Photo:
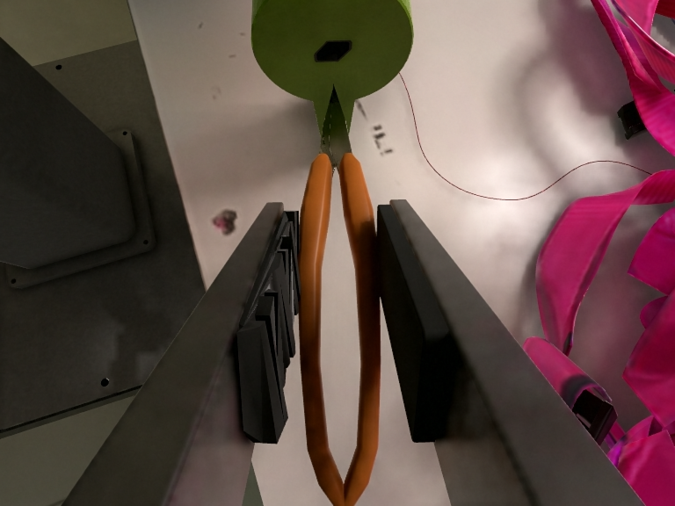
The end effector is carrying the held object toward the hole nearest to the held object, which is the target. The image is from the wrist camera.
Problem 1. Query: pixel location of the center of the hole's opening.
(332, 51)
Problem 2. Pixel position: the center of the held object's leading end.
(333, 86)
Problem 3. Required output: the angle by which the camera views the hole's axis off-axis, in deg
46°
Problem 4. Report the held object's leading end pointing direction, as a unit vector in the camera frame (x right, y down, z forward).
[-0.03, -0.93, 0.37]
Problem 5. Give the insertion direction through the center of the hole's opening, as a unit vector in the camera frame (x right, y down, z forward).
[-0.03, -0.97, 0.26]
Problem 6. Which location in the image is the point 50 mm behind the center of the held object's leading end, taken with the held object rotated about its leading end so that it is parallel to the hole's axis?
(338, 247)
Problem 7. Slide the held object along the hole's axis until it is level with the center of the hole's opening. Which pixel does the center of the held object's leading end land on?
(333, 72)
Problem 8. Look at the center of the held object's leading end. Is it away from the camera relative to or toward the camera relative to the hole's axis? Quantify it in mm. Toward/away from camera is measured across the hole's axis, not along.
Away, 8 mm
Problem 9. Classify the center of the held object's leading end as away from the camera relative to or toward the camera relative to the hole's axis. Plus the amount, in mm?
Away, 8 mm
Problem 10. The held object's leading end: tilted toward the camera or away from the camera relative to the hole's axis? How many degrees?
Away, 7°
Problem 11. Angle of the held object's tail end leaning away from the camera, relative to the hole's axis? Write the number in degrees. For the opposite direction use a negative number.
-7
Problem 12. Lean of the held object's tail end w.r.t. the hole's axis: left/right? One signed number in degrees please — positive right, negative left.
0
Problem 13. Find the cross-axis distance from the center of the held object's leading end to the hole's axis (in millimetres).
8 mm
